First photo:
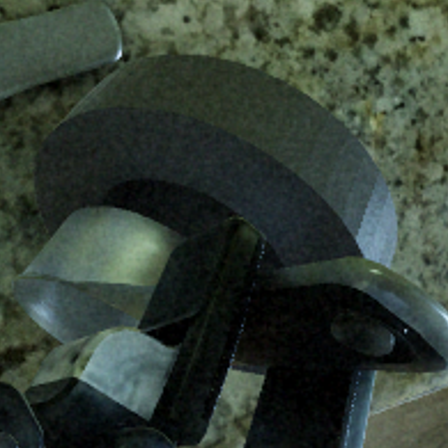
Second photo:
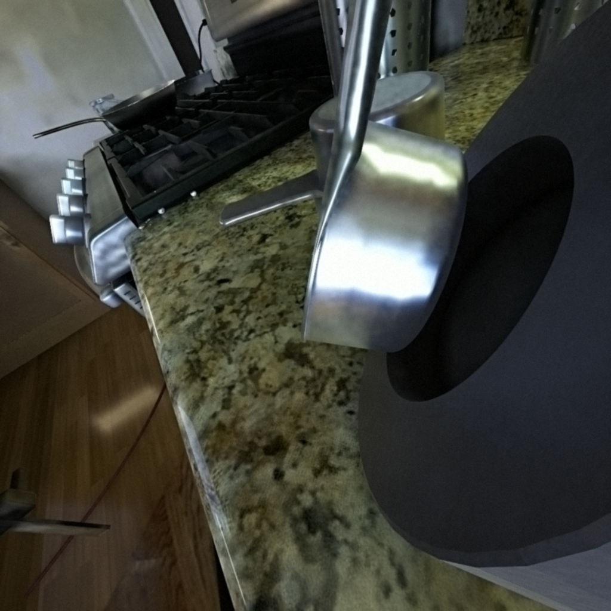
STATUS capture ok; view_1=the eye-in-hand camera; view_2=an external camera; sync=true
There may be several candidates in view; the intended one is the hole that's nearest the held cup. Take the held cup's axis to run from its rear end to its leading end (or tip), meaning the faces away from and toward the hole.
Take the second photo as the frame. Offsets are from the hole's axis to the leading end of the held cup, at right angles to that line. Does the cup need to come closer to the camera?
Yes.
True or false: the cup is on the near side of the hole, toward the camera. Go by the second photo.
False
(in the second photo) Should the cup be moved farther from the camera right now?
No
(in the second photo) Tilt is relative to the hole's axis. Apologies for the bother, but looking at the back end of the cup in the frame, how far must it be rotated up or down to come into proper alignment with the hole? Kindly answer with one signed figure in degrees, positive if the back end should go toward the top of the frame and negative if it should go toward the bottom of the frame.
+9°
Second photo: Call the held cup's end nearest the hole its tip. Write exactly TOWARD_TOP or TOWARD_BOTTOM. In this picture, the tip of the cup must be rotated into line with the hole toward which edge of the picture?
TOWARD_BOTTOM
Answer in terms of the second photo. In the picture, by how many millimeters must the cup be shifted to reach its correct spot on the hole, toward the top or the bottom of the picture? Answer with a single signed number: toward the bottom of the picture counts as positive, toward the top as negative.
+2.1 mm
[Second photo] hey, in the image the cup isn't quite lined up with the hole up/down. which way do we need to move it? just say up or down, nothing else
down
